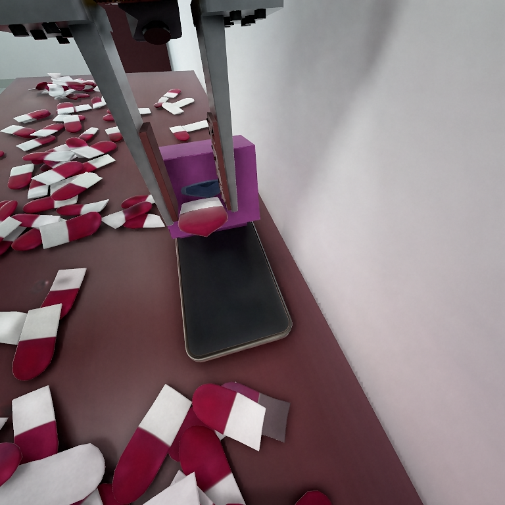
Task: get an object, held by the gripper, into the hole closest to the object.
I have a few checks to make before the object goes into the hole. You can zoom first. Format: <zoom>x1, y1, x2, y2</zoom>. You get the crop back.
<zoom>130, 170, 270, 310</zoom>
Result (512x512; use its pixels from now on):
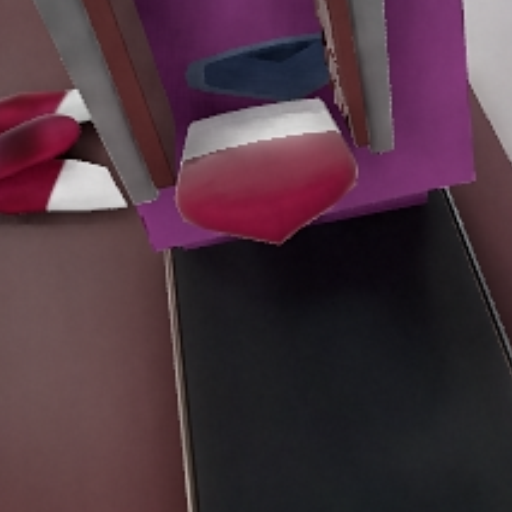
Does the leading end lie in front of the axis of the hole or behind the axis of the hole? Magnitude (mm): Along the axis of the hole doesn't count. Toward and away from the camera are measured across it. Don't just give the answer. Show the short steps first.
Leading end at (258, 120), hole at (287, 71)
Gap along the axis ≈ 3.0 mm
Pushed straight in, it lands at (256, 113)
Its miss has a component of 34.2 px away from the viewer
Scale that way ≈ 5.4 px/mm
Offset = 34.2 / 5.4 = 6.3 mm
So: Behind, 6.3 mm
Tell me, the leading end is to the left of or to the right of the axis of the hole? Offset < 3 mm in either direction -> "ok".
Left
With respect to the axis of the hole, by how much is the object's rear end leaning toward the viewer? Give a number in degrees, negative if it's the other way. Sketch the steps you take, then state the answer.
If it were straight, the object would be seen about 24° from end-on
It's seen about 14° from end-on
Its rear end leans 24 - 14 = 10° toward the viewer, so its leading end points away from the viewer
So: 10
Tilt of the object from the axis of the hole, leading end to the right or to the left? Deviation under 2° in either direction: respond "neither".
neither
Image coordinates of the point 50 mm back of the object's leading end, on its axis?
(273, 217)
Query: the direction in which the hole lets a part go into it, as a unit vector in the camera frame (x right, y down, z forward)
[-0.28, -0.59, 0.76]
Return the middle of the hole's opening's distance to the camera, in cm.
14.9 cm
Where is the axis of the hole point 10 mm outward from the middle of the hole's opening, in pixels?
(294, 93)
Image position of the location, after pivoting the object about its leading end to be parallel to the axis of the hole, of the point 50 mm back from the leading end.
(294, 278)
